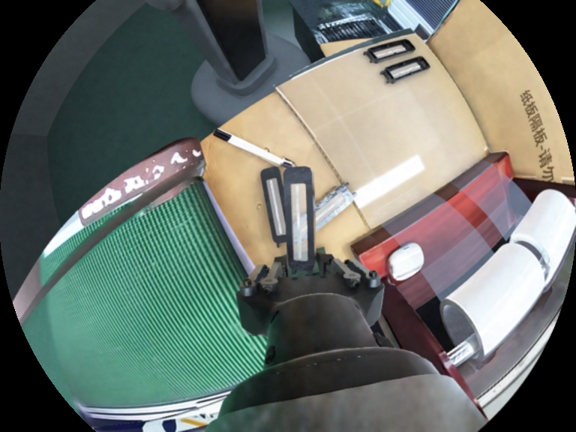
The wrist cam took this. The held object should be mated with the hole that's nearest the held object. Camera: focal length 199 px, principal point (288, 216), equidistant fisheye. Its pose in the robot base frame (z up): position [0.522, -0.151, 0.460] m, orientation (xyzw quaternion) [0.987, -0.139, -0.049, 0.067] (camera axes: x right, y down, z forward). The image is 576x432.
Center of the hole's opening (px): (307, 277)
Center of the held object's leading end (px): (302, 273)
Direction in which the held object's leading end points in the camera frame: [0.05, 0.99, 0.15]
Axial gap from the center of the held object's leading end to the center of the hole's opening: 3.9 mm
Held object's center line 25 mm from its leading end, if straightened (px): (296, 254)
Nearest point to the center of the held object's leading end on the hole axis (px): (306, 274)
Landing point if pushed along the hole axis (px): (303, 276)
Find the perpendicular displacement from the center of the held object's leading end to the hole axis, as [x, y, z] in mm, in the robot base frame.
[5.2, 0.0, 4.1]
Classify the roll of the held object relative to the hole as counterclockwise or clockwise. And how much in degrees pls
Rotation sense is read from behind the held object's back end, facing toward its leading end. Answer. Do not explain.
11° clockwise
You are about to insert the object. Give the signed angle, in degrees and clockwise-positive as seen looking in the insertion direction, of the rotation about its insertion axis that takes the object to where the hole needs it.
-11°
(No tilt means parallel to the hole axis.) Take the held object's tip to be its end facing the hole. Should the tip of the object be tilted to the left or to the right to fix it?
The tip should be tilted to the right.
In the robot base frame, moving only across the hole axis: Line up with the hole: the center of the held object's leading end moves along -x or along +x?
+x
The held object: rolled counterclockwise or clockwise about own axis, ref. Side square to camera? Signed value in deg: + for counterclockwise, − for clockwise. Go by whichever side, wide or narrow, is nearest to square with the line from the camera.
-15
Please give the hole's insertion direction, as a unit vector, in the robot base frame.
[0.00, -1.00, 0.00]
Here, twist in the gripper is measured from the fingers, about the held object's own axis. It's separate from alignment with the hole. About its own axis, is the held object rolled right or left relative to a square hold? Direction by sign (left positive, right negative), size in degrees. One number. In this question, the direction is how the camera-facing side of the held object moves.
18
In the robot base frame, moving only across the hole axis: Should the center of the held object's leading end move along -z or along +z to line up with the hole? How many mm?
Unclear from this view: probably between 1.0 mm -z and 11.0 mm +z. A closer look or another angle would help.
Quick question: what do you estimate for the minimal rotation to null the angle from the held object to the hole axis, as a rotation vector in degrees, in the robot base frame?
[0, 0, 14]
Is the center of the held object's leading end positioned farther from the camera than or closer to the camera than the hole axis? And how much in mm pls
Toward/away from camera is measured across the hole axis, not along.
Hard to tell from this view: probably between 2.0 mm farther and 14.0 mm farther. A closer look or another angle would help.
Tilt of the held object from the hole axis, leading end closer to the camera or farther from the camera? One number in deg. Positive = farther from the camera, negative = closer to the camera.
2
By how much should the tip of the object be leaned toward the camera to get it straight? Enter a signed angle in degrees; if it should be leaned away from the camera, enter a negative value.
2°
